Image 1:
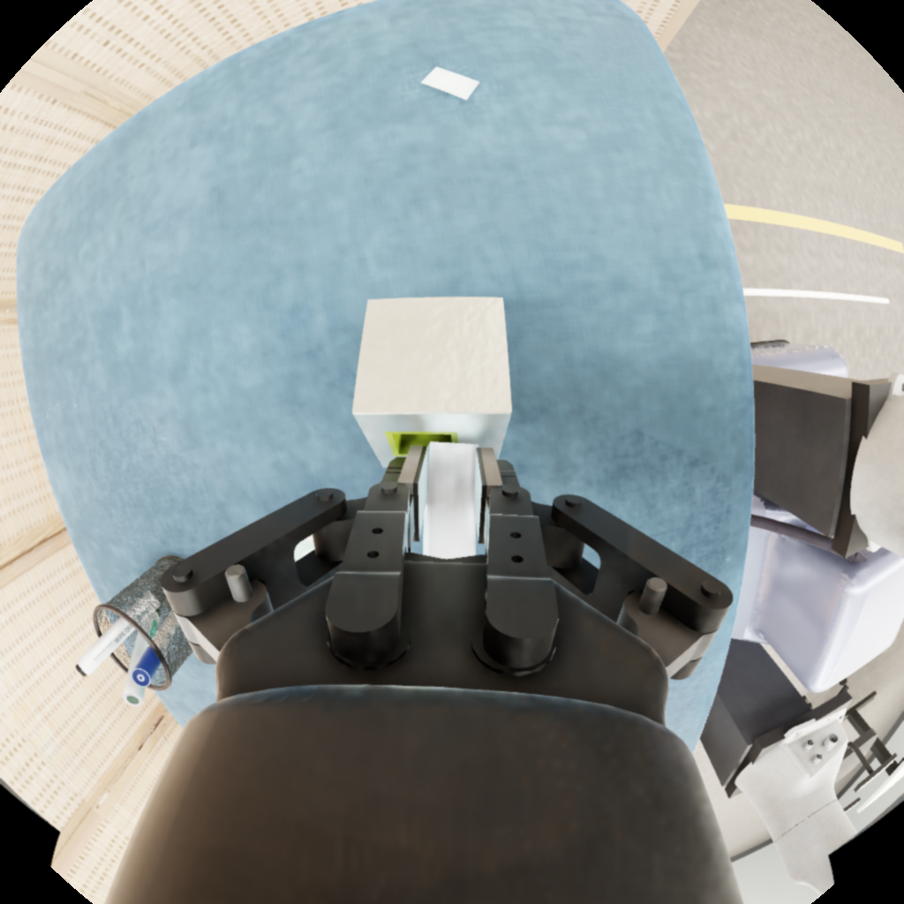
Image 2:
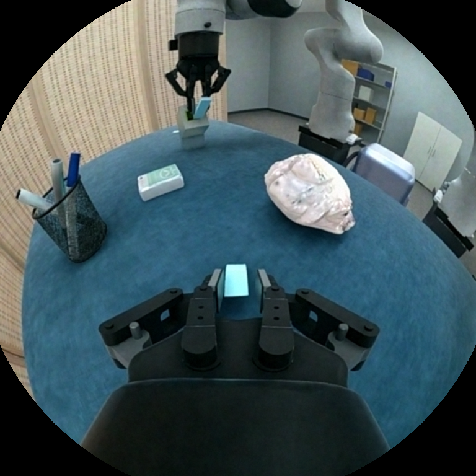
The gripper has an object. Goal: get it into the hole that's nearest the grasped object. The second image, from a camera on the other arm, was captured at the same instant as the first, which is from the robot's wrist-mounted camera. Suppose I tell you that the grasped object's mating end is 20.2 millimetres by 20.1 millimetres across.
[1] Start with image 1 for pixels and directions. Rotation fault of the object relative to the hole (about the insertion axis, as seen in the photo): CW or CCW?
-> CW
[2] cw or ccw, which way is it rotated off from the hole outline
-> cw
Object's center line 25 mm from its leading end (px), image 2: [200, 109]
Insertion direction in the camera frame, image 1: [0.00, -0.94, 0.34]
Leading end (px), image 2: [197, 115]
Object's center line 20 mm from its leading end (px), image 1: [450, 494]
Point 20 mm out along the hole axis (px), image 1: [422, 491]
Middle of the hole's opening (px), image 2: [192, 115]
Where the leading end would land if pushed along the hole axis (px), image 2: [197, 115]
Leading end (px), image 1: [450, 448]
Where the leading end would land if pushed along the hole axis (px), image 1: [450, 446]
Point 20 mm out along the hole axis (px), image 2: [194, 111]
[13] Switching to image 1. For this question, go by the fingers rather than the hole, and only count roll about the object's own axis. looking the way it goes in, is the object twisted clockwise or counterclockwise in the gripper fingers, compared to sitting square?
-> clockwise
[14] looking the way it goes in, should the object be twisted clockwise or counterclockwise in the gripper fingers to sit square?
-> counterclockwise
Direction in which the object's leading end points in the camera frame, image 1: [0.00, -0.94, 0.35]
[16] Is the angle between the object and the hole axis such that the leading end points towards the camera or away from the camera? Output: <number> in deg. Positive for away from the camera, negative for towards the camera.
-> 1
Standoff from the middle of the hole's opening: 0.7 mm
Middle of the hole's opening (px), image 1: [423, 444]
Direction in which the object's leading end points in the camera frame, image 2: [-0.41, -0.17, 0.90]
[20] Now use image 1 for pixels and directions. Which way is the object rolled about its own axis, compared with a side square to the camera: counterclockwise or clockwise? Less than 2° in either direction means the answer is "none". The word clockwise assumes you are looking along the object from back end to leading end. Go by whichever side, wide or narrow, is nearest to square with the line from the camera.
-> Clockwise
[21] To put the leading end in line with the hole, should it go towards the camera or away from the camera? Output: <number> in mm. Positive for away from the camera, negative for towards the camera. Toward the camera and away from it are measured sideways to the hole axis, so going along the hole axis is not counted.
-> -1.5
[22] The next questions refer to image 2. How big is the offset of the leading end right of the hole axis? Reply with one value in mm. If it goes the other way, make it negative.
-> 10.6
